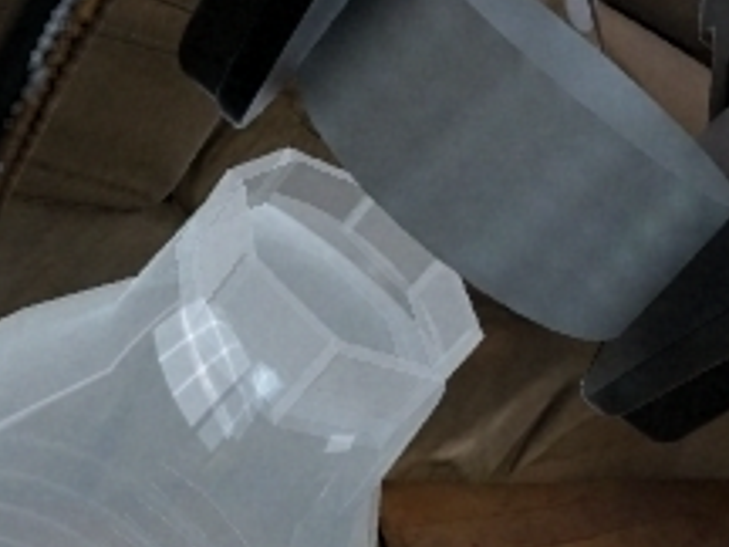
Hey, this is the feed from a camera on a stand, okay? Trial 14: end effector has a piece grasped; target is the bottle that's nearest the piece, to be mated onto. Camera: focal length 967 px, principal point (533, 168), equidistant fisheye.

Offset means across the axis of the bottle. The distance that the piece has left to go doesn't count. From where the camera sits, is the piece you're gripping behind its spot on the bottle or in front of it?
In front
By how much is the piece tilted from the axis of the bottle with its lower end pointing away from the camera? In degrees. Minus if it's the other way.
-6
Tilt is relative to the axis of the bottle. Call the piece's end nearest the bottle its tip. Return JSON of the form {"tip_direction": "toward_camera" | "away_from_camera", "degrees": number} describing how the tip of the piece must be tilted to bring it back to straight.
{"tip_direction": "away_from_camera", "degrees": 6}
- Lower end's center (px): (469, 188)
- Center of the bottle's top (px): (359, 257)
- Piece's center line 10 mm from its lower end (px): (560, 81)
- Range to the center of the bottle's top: 7.7 cm
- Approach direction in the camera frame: [-0.63, 0.70, 0.33]
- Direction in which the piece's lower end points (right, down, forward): [-0.64, 0.74, 0.23]
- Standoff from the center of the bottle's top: 12 mm
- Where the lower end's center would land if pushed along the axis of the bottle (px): (374, 297)
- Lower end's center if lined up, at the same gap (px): (449, 150)
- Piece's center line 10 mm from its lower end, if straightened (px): (559, 85)
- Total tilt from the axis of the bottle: 6 degrees
